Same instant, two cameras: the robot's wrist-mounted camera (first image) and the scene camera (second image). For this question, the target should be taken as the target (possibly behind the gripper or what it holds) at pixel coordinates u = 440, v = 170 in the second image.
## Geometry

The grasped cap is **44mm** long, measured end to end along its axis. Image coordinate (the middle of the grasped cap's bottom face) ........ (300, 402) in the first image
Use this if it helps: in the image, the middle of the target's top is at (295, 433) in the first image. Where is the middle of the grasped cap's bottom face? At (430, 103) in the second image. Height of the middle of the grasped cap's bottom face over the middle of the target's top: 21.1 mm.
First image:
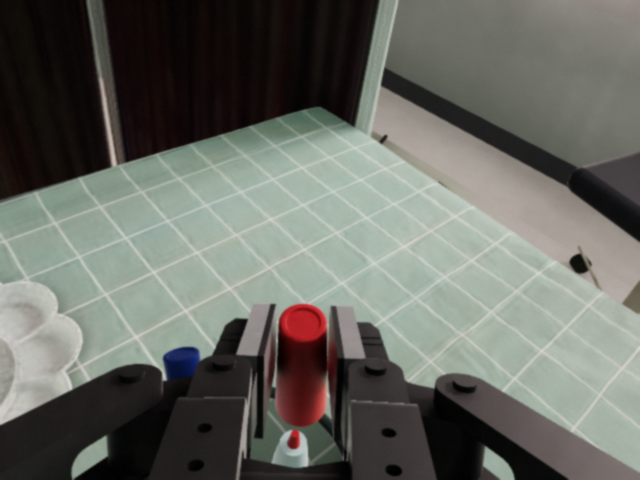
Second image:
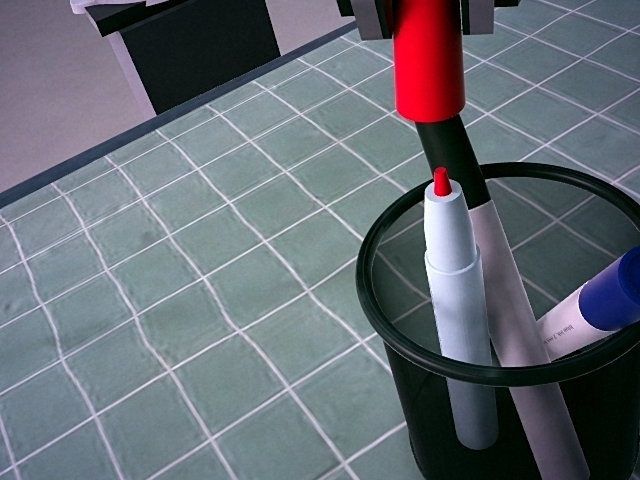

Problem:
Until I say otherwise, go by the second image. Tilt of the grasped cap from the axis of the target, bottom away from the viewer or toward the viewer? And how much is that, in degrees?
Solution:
Toward, 1 degree
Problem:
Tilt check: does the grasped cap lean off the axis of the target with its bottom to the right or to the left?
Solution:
Left
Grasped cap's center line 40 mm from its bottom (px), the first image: (302, 330)
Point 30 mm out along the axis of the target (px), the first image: (303, 387)
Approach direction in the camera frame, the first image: [-0.12, 0.74, 0.66]
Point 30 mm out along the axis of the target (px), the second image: (426, 72)
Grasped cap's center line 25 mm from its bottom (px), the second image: (426, 7)
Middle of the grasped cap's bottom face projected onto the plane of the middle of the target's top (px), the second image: (439, 170)
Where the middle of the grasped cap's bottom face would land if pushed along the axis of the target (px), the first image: (295, 433)
